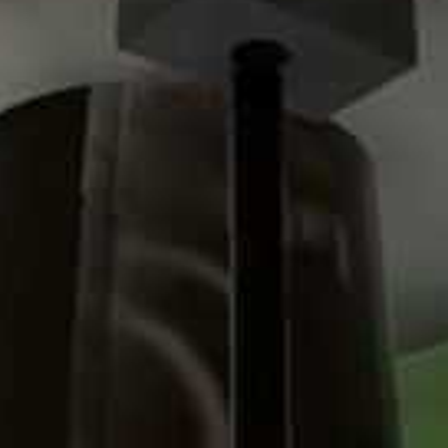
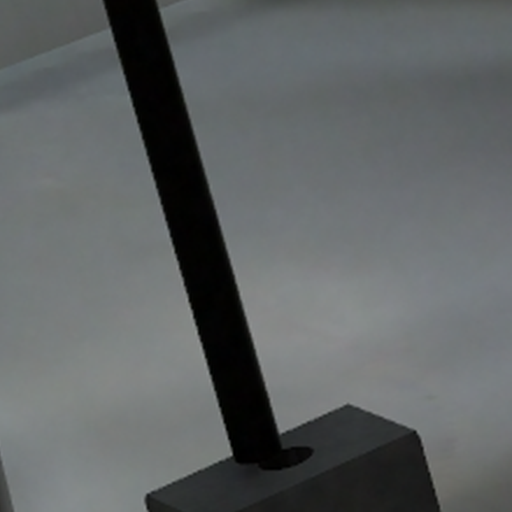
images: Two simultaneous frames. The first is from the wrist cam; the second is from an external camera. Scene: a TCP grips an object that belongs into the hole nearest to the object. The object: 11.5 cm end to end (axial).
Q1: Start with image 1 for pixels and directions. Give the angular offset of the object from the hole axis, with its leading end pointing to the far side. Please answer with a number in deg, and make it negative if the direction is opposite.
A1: +1
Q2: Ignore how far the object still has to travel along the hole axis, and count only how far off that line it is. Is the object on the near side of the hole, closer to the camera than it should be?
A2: No
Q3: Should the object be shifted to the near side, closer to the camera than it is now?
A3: Yes
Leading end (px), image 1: [255, 77]
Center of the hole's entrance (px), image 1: [259, 55]
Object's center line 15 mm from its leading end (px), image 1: [258, 244]
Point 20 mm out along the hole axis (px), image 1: [261, 286]
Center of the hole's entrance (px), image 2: [285, 458]
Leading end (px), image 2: [258, 453]
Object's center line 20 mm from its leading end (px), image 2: [196, 236]
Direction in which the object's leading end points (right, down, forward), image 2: [0.25, 0.89, 0.38]
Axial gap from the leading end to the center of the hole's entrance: 0.5 mm
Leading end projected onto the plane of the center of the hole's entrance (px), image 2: [260, 459]
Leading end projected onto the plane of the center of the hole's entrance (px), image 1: [255, 72]
